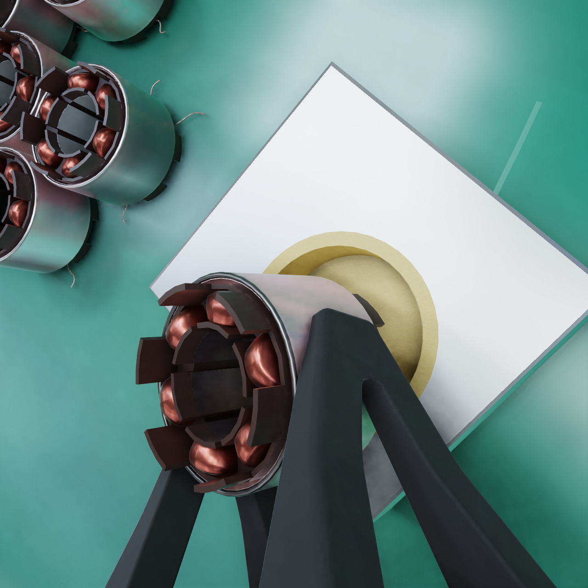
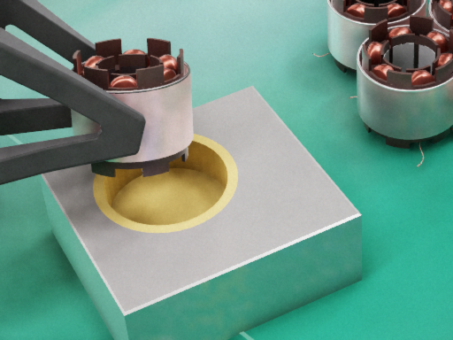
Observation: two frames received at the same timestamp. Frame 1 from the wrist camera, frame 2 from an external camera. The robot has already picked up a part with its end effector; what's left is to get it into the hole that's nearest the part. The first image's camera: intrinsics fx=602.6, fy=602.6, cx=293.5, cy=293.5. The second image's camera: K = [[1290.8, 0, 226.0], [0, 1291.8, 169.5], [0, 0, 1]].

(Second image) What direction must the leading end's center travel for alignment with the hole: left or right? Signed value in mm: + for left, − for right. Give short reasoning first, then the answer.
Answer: Leading end at (134, 157), hole at (165, 180)
Gap along the axis ≈ 14.5 mm
Pushed straight in, it lands at (139, 184)
Its miss has a component of 26.4 px left
Scale that way ≈ 2.59 px/mm
Offset = 26.4 / 2.59 = 10.2 mm
So: -10.2
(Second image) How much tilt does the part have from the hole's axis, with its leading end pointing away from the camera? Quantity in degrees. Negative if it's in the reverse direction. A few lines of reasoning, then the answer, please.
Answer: Leading end at (134, 157)
30 mm back along its center line: (130, 82)
If it were straight, that would be at (124, 96)
The difference has a component of 17.6 px away from the camera
At about 1.72 px/mm, that's 17.6 / 1.72 = 10.2 mm
Its tail end leans asin(10.2 / 30) = 20° that way, so its leading end points toward the camera
So: -20
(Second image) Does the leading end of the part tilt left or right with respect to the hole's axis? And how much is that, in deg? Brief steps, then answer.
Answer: Leading end at (134, 157)
30 mm back along its center line: (130, 82)
If it were straight, that would be at (124, 96)
The difference has a component of 7.4 px right
At about 2.73 px/mm, that's 7.4 / 2.73 = 2.7 mm
Its tail end leans asin(2.7 / 30) = 5° that way, so its leading end points left
So: Left, 5°
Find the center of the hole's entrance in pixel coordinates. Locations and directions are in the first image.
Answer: (333, 334)
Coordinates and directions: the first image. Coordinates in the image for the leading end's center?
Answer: (329, 369)
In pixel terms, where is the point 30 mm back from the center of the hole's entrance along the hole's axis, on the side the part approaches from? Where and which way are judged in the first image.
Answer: (284, 329)
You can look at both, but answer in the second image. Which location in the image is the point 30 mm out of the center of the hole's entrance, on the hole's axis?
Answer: (156, 122)
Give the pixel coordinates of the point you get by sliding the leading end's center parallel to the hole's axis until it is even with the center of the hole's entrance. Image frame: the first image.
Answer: (349, 368)
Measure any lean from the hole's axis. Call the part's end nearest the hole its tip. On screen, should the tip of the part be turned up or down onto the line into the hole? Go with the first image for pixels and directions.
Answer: down
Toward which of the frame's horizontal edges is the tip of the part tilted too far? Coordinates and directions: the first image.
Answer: Toward the top edge
